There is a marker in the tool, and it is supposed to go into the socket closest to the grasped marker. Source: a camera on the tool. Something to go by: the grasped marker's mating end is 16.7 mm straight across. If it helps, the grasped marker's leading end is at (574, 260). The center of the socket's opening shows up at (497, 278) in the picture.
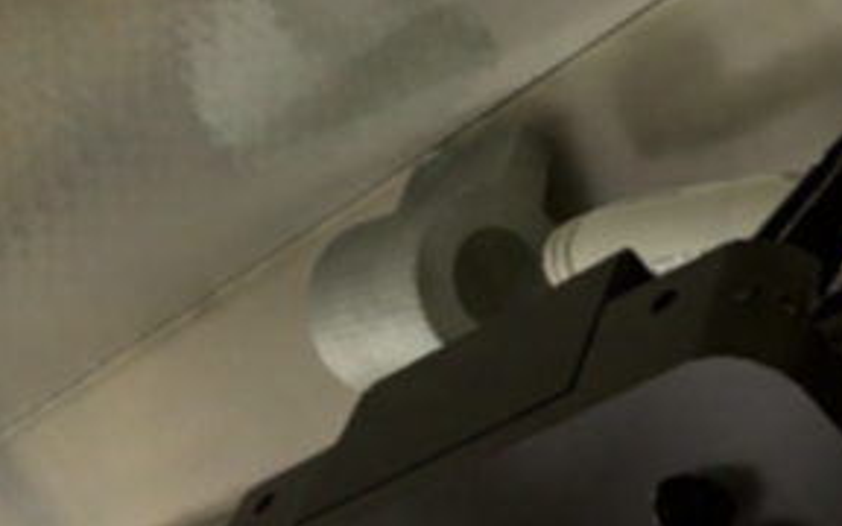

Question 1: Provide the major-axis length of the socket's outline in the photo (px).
106 px

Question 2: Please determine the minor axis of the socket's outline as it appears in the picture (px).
86 px

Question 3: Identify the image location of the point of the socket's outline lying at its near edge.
(454, 289)

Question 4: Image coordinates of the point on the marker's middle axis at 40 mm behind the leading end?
(717, 233)

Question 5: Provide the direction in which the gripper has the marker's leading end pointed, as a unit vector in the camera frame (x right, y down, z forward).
[-0.59, 0.20, 0.78]

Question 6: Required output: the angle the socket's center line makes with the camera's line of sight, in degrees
36 deg

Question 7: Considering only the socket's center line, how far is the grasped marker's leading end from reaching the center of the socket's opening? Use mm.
16 mm

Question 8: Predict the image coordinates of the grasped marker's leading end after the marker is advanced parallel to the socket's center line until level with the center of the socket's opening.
(519, 274)

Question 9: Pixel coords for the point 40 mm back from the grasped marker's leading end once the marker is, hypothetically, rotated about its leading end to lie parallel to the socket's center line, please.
(729, 220)

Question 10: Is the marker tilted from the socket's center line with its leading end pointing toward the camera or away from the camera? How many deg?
away, 4 deg

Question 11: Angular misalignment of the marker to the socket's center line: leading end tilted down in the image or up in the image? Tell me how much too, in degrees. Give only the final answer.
up, 2 deg

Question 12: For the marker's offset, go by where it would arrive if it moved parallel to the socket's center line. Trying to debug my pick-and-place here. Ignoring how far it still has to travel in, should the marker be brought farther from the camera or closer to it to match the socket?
Closer

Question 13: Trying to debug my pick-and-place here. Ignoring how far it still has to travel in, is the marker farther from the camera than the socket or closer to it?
Farther

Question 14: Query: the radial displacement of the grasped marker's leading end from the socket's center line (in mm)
5 mm
